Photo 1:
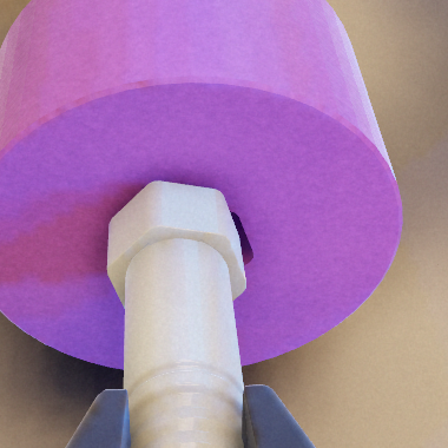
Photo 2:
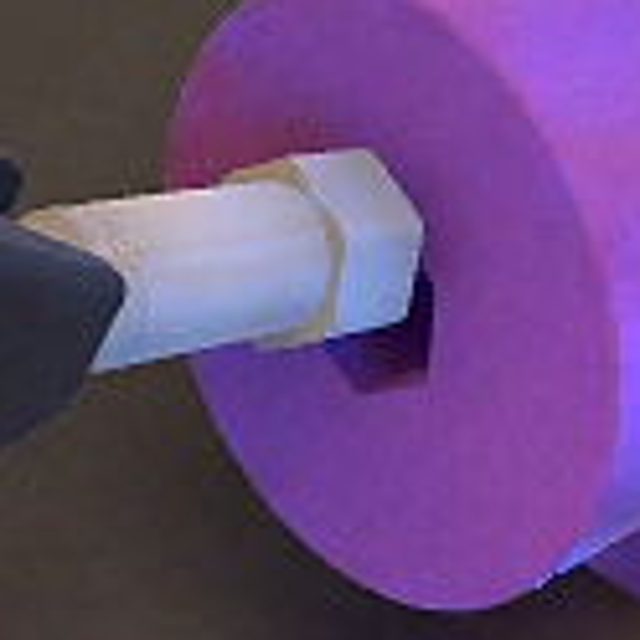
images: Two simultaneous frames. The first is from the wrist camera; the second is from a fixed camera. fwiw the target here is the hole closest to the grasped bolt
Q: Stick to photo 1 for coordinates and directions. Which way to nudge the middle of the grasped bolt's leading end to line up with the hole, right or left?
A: Right

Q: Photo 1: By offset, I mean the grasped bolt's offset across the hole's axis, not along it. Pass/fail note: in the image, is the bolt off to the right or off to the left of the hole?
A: Off to the left

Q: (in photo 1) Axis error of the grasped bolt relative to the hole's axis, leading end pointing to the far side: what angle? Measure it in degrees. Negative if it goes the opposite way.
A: 9

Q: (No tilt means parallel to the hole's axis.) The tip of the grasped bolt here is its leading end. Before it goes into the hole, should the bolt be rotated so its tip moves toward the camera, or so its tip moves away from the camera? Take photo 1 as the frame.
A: It should be rotated so its tip moves toward the camera.

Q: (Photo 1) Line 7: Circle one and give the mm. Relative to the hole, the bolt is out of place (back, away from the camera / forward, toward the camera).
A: Forward, toward the camera, 7.9 mm

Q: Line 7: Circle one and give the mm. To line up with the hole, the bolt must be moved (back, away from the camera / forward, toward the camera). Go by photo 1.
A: Back, away from the camera, 7.9 mm
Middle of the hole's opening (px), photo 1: [186, 250]
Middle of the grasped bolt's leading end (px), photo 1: [174, 231]
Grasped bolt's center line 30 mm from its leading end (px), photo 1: [183, 380]
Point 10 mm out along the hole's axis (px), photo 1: [189, 299]
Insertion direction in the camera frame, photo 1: [-0.05, -0.64, 0.77]
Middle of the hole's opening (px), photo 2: [364, 300]
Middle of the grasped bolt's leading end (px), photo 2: [352, 242]
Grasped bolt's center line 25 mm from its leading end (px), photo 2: [162, 275]
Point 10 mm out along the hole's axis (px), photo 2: [292, 326]
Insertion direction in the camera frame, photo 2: [0.60, -0.19, 0.78]
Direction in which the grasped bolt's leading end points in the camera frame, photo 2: [0.54, -0.07, 0.84]
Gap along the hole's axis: 3.0 mm
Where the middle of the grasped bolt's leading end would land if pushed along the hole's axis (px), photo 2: [373, 235]
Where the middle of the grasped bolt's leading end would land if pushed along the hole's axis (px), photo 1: [174, 217]
